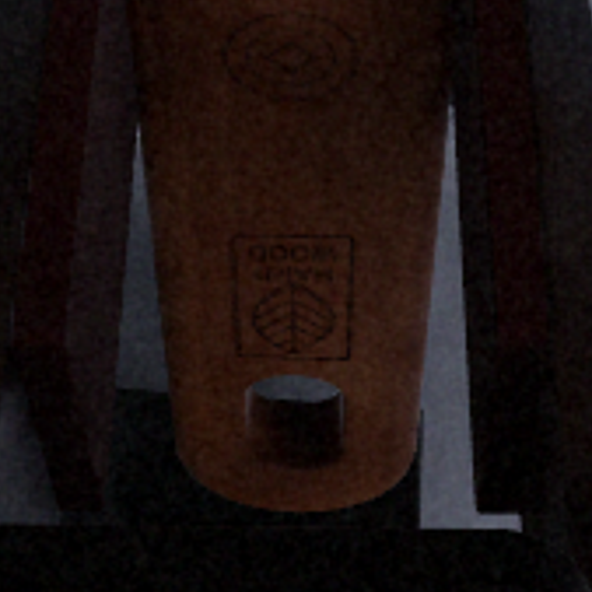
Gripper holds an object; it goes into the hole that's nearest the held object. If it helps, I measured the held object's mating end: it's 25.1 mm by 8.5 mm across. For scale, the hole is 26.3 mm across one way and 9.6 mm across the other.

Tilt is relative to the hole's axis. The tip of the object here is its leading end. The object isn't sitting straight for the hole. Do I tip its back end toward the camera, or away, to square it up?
Toward

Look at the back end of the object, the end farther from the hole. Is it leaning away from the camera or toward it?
Away

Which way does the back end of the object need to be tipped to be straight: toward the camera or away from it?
The back end needs to be tipped toward the camera.

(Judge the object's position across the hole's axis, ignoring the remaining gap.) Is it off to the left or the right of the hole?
right

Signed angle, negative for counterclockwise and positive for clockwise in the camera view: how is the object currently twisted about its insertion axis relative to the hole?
-3°

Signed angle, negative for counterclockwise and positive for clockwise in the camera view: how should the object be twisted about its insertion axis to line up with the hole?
3°
